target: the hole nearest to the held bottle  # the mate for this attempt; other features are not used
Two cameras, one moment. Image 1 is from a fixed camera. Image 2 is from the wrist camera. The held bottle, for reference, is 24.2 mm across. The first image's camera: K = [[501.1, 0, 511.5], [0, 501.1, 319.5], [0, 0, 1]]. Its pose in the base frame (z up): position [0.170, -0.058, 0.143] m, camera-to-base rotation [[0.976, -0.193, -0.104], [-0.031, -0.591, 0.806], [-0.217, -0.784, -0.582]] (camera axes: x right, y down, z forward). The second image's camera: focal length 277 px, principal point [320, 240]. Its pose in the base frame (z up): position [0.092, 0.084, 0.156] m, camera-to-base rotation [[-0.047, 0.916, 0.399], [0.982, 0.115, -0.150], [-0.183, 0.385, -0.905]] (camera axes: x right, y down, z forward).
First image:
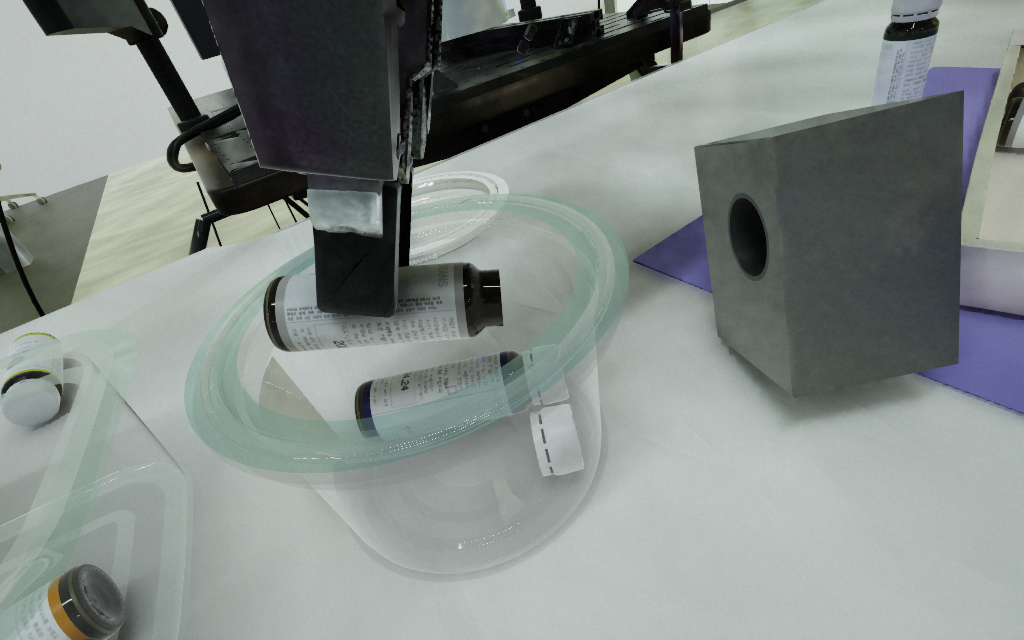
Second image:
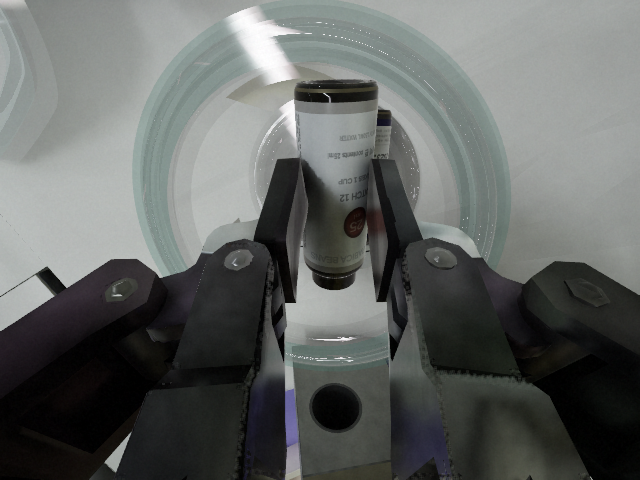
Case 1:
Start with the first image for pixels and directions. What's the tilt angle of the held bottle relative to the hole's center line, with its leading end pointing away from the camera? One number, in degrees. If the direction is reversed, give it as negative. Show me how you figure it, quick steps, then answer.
If it were straight, the held bottle would be seen about 94° from end-on
It's seen about 90° from end-on
Its back end leans 94 - 90 = 4° towards the camera, so its leading end points away from the camera
Answer: 4
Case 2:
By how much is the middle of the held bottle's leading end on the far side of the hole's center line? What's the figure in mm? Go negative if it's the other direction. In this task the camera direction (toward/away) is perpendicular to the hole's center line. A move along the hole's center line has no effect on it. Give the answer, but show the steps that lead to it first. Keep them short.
The first image: leading end at [501, 297], hole at [747, 237]
The second image: leading end at [333, 275], hole at [335, 405]
Let g be the gap along the axis, d the offset away from the first image's camera, and s the offset downward in the first image
s ≈ 0.8 mm
In the first image it looks 72.2 mm out along the axis: 0.92 g + 0.39 d = 72.2
In the second image it looks -2.2 mm across the axis (right is positive): 0.89 d - 0.45 s = -2.2
Solving: g = 79.4 mm, d = -2.1 mm
Answer: -2.1
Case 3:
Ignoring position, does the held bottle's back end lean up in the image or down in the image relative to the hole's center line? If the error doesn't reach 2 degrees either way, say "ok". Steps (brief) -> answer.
Leading end at [501, 297]
50 mm back along its center line: [343, 309]
If it were straight, that would be at [351, 332]
The difference has a component of 23.6 px up in the image
At about 3.13 px/mm, that's 23.6 / 3.13 = 7.5 mm
Its back end leans asin(7.5 / 50) = 9° that way, so its leading end points down in the image
Answer: up
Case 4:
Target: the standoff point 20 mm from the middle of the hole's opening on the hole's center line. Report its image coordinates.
[683, 252]
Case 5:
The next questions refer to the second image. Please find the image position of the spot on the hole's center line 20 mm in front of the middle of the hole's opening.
[336, 378]
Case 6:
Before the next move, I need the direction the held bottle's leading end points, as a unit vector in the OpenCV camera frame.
[0.02, 0.84, 0.54]
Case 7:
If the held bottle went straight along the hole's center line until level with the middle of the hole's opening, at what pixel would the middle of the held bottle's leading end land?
[331, 405]
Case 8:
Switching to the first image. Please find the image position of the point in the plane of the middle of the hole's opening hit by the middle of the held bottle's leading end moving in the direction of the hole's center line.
[750, 239]
